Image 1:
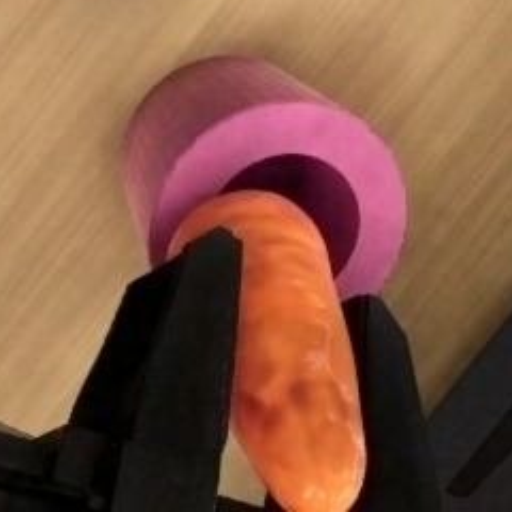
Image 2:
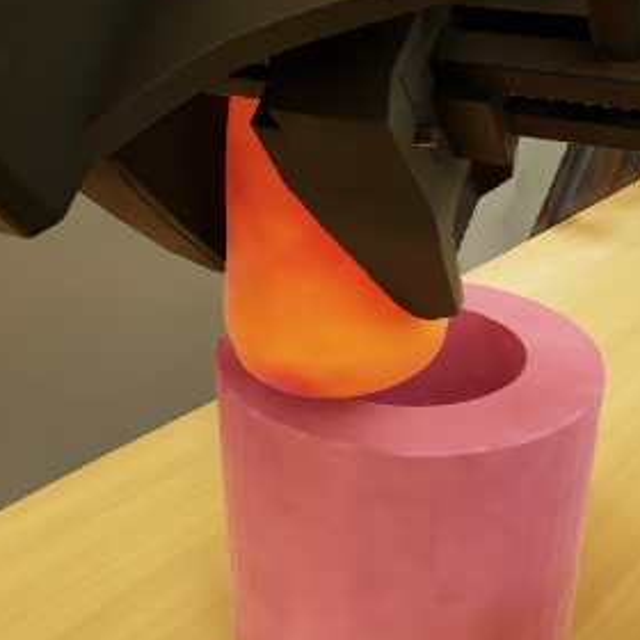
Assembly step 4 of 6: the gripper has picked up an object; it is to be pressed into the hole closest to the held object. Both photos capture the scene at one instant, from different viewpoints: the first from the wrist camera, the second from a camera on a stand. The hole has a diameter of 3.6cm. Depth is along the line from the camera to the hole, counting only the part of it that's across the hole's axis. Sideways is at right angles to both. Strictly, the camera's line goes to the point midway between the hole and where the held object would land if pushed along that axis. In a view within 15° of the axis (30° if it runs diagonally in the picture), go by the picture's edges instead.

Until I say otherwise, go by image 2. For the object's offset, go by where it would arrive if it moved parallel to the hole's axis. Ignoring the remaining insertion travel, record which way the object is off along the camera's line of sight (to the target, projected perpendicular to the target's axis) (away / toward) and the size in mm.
Toward, 2 mm
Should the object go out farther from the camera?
Yes
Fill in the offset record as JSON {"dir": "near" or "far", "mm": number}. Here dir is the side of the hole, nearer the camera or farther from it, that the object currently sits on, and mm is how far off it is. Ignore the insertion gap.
{"dir": "near", "mm": 2}
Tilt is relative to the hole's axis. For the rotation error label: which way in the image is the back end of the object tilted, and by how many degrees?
Left, 4°
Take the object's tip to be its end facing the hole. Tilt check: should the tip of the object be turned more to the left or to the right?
left
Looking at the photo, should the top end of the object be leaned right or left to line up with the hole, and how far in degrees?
Right, 4°
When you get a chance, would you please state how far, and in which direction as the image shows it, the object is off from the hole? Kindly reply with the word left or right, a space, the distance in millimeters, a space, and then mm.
left 10 mm
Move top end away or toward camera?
away
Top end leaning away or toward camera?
toward
